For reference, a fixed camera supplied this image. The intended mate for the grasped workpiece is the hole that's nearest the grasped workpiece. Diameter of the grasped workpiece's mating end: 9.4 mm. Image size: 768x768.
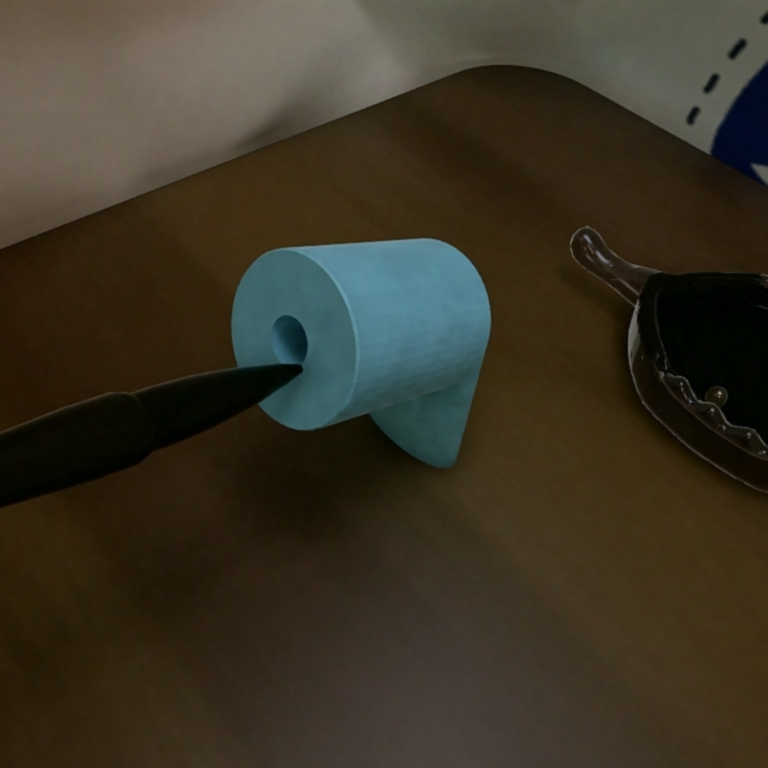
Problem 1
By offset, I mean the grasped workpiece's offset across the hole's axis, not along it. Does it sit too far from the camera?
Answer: No.
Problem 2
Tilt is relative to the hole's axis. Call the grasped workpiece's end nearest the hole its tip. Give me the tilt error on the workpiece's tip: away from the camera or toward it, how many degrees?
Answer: Away from the camera, 2.5°
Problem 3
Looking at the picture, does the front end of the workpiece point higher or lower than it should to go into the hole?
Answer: higher
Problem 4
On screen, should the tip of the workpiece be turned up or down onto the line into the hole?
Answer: down
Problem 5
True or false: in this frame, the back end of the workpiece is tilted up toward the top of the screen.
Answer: False
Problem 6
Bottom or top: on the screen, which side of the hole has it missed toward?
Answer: bottom
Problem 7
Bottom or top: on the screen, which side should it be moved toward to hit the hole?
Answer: top
